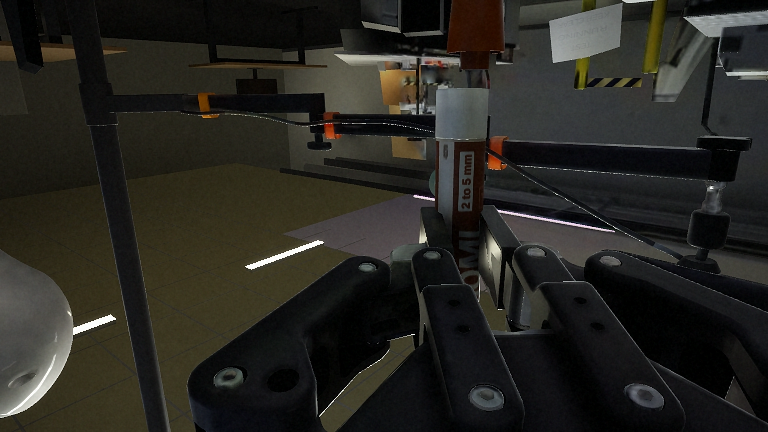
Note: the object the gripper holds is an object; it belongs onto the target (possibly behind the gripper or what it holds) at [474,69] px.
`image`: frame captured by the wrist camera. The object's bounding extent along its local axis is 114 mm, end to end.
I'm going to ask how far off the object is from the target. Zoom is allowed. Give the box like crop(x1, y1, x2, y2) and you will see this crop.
crop(410, 40, 540, 170)
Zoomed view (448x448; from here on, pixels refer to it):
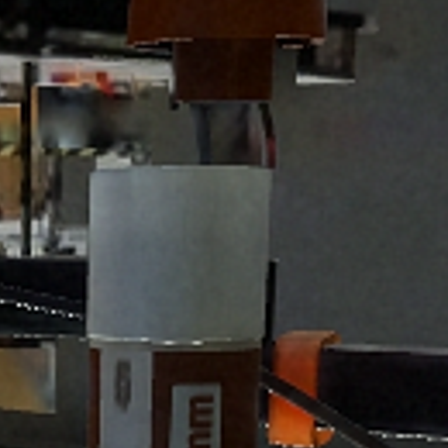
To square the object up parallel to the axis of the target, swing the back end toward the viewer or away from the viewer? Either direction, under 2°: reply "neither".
away
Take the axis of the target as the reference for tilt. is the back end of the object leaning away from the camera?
no
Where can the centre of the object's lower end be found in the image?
(179, 169)
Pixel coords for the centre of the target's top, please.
(222, 102)
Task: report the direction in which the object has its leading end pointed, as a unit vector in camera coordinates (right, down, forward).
[-0.01, -0.97, -0.23]
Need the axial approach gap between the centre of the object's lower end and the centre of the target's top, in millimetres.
6
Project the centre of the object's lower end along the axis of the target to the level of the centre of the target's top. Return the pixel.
(181, 104)
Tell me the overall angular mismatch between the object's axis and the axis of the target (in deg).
2.9
